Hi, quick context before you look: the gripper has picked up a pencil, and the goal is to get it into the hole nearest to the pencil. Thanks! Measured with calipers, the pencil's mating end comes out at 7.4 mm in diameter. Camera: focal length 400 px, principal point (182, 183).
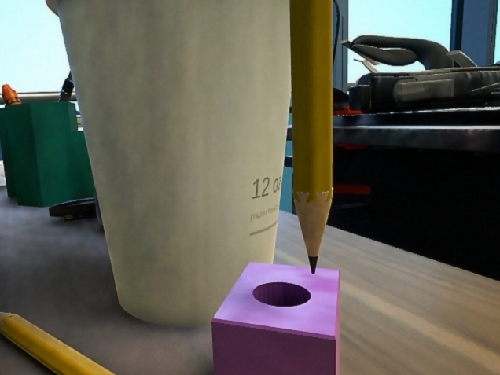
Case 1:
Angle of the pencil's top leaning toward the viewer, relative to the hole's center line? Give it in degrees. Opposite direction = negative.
4
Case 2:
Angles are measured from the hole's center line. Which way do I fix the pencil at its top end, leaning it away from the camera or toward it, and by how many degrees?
Away from the camera, 4°
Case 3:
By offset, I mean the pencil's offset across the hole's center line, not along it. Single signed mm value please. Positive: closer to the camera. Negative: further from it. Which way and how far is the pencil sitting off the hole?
2
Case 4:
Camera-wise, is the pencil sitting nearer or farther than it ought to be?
nearer
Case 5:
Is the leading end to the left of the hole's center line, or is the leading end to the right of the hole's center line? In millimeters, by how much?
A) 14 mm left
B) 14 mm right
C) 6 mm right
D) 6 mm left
C
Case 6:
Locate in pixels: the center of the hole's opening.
(281, 293)
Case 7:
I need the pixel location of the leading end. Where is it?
(313, 273)
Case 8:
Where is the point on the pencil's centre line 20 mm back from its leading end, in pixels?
(312, 175)
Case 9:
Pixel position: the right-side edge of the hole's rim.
(311, 295)
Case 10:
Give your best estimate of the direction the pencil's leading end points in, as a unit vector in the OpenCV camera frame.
[0.08, 0.97, 0.22]
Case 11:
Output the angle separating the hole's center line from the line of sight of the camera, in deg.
65°
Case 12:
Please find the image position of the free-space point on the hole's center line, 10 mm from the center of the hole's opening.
(280, 248)
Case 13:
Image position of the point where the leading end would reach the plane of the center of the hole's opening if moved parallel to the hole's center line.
(313, 300)
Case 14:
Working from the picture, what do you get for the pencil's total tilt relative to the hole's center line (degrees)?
4°
